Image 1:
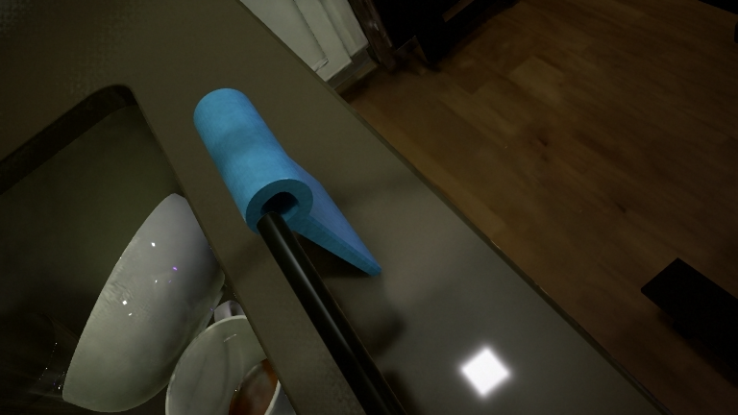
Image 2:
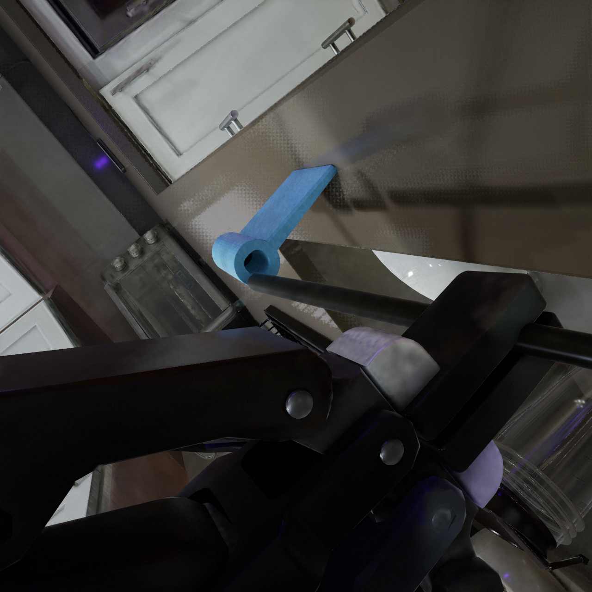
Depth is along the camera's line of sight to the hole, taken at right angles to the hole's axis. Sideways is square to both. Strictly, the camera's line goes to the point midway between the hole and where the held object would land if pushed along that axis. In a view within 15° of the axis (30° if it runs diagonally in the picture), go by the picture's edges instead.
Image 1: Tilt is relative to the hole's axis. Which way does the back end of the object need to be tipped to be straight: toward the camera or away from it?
The back end needs to be tipped toward the camera.

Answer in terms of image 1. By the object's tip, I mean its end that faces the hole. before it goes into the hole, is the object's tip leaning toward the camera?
yes

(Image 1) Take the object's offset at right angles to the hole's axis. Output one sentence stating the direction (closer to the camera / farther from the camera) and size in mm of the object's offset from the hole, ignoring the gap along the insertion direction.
The object is 6.6 mm closer to the camera.

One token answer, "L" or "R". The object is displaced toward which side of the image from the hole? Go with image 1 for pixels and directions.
L

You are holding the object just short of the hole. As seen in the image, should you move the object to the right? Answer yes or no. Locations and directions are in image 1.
Yes
